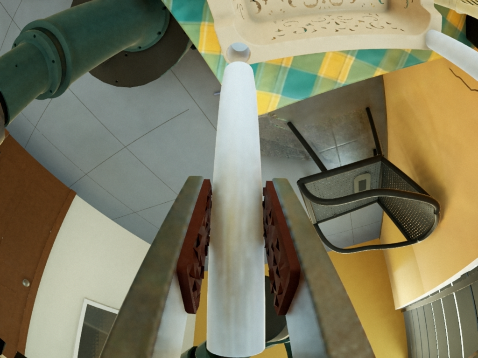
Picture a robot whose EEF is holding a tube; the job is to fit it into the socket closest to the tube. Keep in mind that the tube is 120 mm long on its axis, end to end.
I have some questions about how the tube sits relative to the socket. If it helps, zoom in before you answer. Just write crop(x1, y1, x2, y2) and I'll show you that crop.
crop(120, 0, 300, 180)
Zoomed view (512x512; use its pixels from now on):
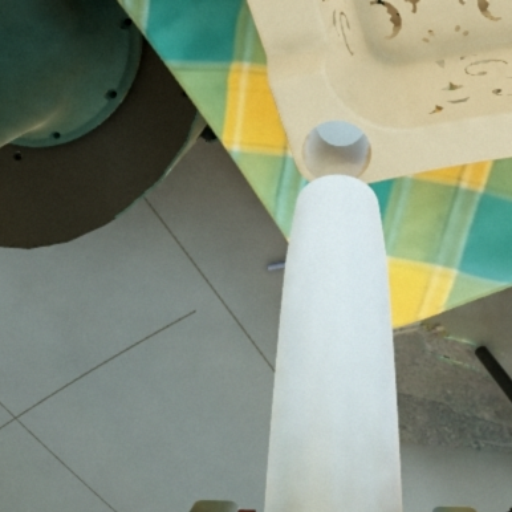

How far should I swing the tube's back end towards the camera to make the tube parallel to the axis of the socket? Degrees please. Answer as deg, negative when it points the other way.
+15

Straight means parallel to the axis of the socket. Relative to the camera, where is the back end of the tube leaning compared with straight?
Away from the camera

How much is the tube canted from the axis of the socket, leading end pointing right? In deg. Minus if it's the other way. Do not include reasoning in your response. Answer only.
-4

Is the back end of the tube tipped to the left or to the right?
right
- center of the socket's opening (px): (336, 152)
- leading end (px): (337, 206)
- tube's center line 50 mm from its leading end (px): (334, 429)
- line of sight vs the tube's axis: 37°
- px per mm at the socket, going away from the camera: 3.9
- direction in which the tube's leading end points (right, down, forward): [0.01, -0.90, 0.43]
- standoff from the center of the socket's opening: 0.0356 m
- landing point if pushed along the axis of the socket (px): (343, 154)
